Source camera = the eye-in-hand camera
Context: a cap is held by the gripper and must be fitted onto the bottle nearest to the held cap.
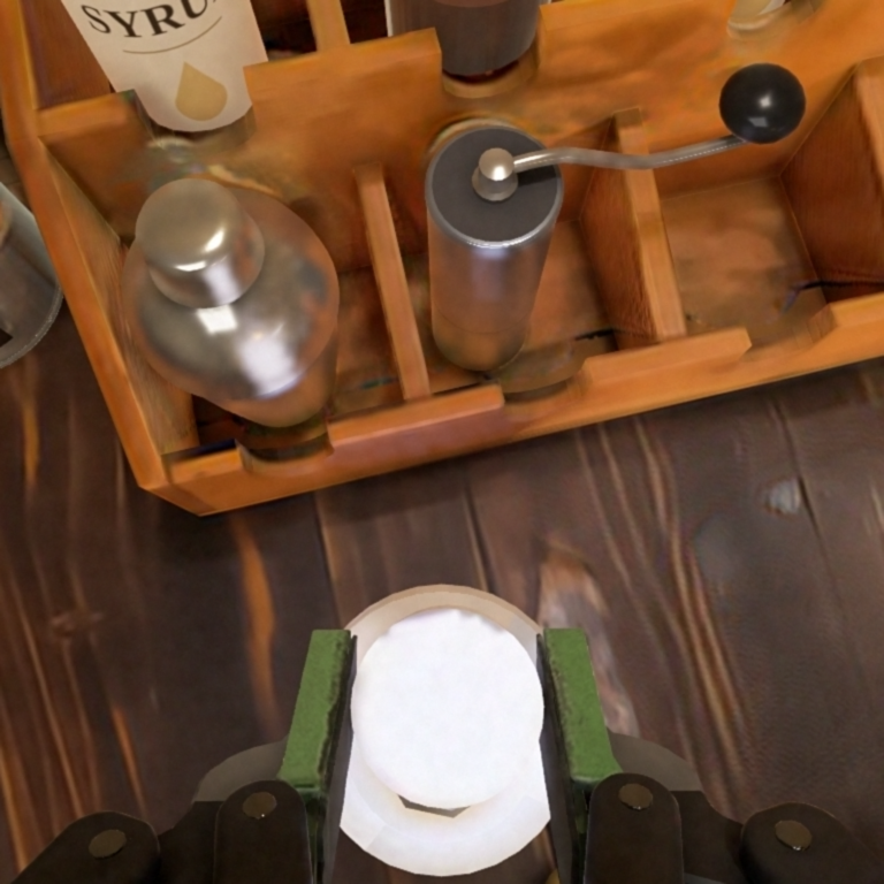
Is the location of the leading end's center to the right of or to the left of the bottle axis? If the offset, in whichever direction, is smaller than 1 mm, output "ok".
Right
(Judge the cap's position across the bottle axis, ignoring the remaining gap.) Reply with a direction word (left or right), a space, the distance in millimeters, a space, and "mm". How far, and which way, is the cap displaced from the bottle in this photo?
right 1.7 mm
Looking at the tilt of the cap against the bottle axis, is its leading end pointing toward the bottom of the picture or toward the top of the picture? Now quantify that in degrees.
Up, 4.3 degrees
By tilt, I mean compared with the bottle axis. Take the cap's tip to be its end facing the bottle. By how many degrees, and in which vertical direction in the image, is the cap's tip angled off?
4.3° up
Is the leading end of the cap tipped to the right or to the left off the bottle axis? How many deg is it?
Right, 1.1 degrees
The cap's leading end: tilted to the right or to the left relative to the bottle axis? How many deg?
Right, 1.1 degrees
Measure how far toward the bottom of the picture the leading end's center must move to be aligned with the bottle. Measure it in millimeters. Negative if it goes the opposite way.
14.0
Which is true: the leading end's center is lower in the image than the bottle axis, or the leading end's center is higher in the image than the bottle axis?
Higher
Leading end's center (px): (448, 691)
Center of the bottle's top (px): (440, 751)
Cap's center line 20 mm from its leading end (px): (446, 708)
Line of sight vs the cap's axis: 7.7 degrees
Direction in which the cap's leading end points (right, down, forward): [0.03, 0.16, 0.99]
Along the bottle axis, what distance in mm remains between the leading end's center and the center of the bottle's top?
Unclear from nearly end-on: roughly 15 to 35 mm. A look from the side would help.
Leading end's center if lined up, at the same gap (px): (439, 768)
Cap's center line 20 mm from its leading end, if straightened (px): (449, 698)
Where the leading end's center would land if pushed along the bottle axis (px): (448, 684)
